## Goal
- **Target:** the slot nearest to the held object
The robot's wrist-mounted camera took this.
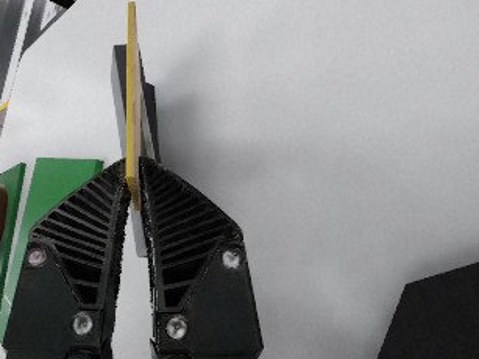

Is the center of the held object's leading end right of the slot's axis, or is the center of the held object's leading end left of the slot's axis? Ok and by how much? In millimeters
left, 3.9 mm
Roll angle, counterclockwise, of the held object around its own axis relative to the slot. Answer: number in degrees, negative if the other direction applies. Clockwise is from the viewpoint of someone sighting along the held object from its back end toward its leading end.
-9
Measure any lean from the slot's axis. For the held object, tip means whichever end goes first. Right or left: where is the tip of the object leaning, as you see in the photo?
right
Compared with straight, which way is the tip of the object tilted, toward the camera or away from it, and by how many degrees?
Away from the camera, 5°
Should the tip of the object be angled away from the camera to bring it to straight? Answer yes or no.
no
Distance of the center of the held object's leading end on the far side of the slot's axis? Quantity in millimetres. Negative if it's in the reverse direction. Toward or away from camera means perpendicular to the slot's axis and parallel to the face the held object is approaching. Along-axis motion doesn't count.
-1.9
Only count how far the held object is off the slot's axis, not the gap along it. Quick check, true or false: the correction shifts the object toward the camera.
False
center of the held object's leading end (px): [137, 138]
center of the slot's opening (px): [144, 141]
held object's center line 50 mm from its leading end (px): [130, 81]
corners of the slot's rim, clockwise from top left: [128, 78], [139, 78], [164, 213], [151, 214]
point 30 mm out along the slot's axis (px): [155, 110]
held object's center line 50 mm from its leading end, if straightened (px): [154, 76]
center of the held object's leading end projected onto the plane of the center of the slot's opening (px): [136, 142]
